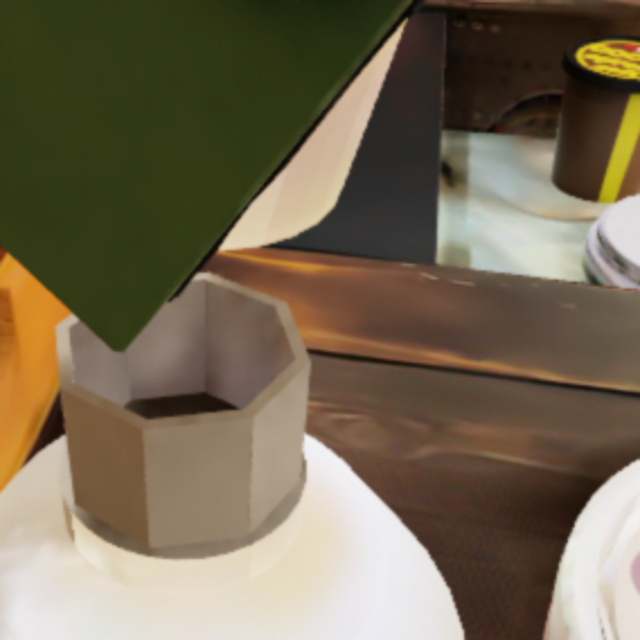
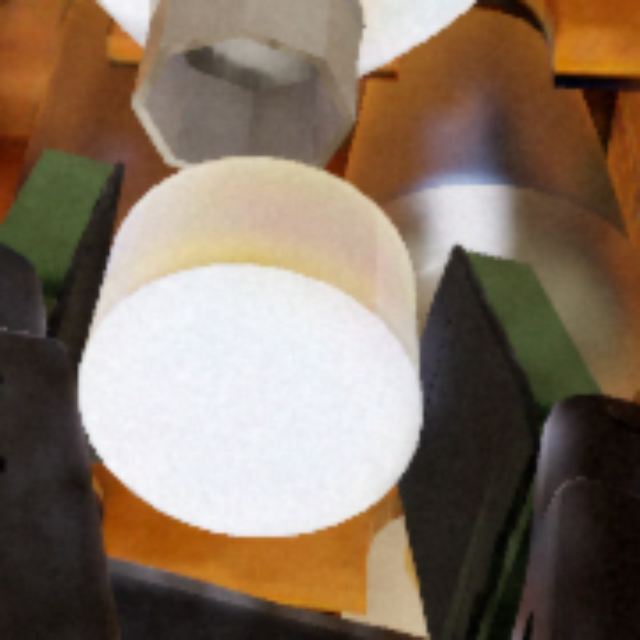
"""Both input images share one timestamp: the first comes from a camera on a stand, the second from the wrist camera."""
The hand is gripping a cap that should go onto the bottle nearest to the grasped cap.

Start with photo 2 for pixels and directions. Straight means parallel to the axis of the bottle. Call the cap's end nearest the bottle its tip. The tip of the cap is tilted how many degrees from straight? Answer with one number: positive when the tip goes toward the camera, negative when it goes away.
-14°

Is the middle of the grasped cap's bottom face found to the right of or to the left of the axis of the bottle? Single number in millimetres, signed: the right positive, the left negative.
4.4
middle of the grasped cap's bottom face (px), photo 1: x=154, y=131
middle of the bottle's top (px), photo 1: x=178, y=343
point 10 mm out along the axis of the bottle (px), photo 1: x=177, y=263
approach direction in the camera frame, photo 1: [0.04, 0.78, 0.63]
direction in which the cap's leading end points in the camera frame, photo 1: [-0.18, 0.71, 0.68]
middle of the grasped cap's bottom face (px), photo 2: x=260, y=287
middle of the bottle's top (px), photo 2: x=242, y=113
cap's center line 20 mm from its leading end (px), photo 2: x=246, y=418
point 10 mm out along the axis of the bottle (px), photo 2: x=234, y=172
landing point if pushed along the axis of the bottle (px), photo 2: x=278, y=118
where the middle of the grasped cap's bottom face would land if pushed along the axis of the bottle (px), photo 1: x=163, y=368
